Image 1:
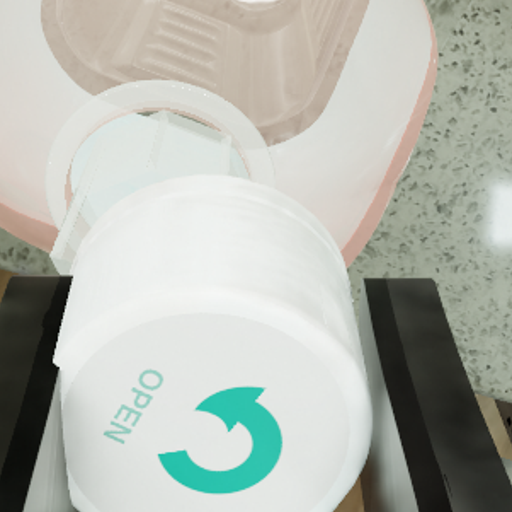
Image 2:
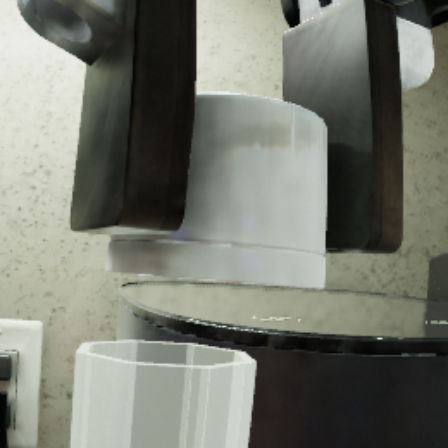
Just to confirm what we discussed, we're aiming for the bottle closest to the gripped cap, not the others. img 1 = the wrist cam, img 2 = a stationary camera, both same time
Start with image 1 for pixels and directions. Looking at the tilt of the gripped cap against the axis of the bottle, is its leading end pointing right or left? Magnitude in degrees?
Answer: 1.1° left

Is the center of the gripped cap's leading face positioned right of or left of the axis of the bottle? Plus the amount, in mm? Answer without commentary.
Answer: 7 mm right

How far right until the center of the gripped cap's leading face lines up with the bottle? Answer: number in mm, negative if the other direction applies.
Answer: -7

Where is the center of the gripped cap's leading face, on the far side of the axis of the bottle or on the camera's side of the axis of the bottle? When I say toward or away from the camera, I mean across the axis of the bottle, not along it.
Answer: camera's side

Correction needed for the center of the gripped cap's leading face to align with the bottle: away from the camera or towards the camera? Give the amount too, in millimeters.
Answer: 1 mm away
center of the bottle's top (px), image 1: (155, 256)
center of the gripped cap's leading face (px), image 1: (209, 298)
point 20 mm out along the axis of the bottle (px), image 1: (135, 350)
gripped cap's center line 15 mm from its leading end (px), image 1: (205, 380)
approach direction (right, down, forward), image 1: [0.01, -0.34, 0.94]
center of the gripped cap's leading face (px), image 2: (215, 280)
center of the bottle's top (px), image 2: (166, 352)
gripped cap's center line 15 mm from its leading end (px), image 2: (221, 174)
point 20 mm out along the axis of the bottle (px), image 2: (174, 205)
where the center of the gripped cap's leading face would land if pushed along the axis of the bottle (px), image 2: (210, 351)
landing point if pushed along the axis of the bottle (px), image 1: (213, 255)
